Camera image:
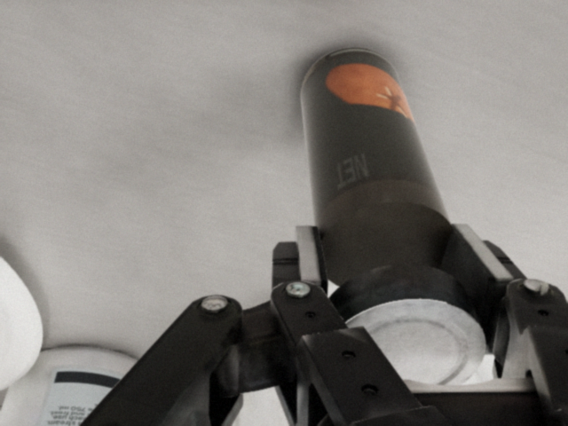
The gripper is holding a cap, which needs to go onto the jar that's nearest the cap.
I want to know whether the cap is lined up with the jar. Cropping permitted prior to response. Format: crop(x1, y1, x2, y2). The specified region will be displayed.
crop(230, 150, 490, 410)
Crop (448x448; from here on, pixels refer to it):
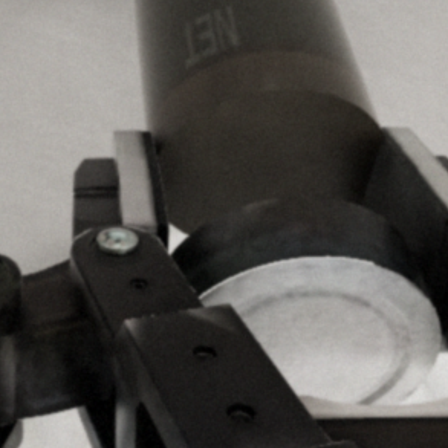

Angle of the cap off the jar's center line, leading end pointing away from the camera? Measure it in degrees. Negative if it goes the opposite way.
6.7
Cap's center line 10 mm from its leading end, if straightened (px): (295, 349)
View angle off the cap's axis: 49.7°
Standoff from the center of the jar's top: 0.0222 m
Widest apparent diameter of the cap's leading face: 264 px
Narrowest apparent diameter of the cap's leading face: 174 px
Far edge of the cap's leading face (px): (301, 371)
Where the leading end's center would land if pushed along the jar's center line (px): (259, 185)

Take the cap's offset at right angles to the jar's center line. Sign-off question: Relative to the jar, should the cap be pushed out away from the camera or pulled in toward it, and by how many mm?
In toward the camera, 1.9 mm

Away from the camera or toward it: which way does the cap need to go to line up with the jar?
toward
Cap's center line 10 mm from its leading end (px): (296, 344)
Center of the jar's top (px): (268, 176)
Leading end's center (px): (282, 293)
